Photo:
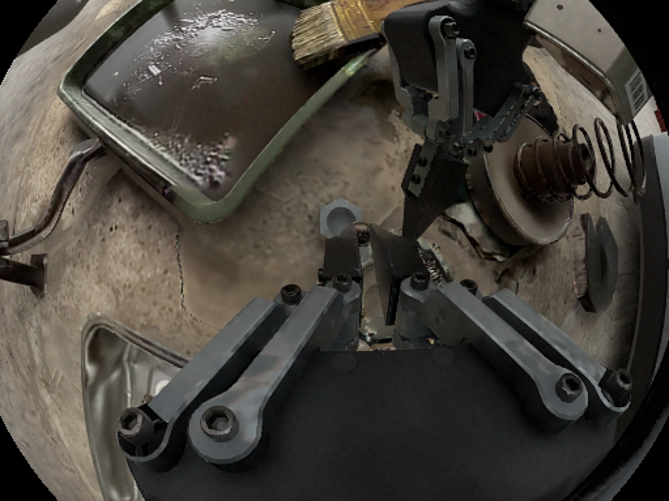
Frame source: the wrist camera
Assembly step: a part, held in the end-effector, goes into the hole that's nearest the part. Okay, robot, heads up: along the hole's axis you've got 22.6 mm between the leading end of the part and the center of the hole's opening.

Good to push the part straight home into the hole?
Not yet. Tilt the part's rear end 2° to the right and 24° toward the top of the picture, pivoting on its leading end. Move the part 6.6 mm to the left and 10.6 mm toward the top of the picture. Then guide it straight in.
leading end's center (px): (359, 233)
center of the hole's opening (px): (341, 221)
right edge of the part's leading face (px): (372, 233)
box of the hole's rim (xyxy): [326, 206, 355, 235]
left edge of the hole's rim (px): (326, 220)
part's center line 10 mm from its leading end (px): (362, 239)
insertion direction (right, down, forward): [-0.11, 0.06, 0.99]
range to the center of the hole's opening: 16.2 cm
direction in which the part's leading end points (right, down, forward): [-0.06, -0.35, 0.94]
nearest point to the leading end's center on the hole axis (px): (347, 214)
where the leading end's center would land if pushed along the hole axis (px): (351, 238)
